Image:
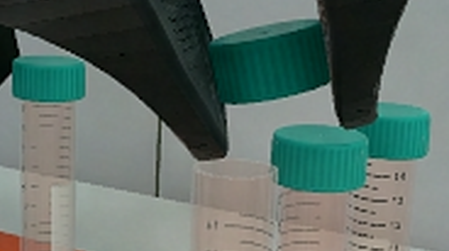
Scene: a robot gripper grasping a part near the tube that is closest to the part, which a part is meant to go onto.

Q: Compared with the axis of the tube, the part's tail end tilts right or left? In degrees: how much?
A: 14 deg left

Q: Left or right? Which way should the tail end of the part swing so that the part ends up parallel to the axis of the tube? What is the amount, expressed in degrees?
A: 14 deg right

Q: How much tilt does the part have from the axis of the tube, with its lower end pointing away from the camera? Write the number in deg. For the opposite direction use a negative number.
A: 0

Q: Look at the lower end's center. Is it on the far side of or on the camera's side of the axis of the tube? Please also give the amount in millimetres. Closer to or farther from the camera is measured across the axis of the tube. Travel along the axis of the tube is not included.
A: 11.9 mm to the camera's side

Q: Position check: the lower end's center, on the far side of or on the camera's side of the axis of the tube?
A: camera's side
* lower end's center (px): (277, 89)
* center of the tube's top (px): (235, 167)
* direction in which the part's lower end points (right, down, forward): [0.20, 0.95, 0.24]
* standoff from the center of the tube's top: 17.8 mm
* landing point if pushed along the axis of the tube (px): (272, 185)
